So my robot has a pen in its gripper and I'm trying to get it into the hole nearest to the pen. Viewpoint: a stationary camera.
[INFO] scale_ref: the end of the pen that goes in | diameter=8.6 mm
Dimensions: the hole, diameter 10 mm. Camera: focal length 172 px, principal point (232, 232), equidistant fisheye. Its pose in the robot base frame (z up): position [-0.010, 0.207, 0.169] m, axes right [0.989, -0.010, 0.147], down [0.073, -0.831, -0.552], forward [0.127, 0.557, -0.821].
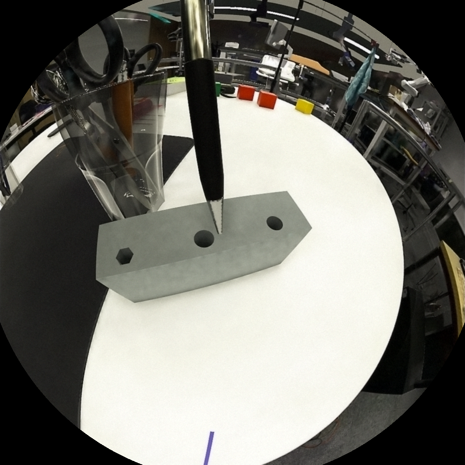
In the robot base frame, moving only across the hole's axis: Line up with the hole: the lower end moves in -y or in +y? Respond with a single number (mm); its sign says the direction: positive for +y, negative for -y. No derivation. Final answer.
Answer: +0.3

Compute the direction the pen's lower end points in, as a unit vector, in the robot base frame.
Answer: [0.20, -0.20, -0.96]

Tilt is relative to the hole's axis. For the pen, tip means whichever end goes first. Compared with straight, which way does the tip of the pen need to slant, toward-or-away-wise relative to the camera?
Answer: Away from the camera

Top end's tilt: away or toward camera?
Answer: away

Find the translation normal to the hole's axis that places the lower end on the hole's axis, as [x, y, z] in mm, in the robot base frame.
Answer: [-7.3, 0.3, 0.0]

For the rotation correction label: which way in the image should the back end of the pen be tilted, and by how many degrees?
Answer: Right, 12°

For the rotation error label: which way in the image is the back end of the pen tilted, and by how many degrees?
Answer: Left, 12°

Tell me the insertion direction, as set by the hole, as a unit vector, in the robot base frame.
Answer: [0.00, 0.00, -1.00]

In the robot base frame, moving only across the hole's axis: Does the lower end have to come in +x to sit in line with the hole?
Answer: no
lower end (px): (219, 232)
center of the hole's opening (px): (204, 238)
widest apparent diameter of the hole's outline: 20 px
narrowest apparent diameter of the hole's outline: 17 px
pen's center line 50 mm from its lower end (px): (204, 115)
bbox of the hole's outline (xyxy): [193, 230, 214, 247]
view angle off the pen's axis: 46°
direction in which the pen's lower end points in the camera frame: [0.06, 0.71, 0.70]

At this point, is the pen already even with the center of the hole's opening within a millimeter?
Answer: no
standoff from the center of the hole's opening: 6.5 mm
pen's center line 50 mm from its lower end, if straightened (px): (238, 123)
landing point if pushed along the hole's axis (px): (218, 240)
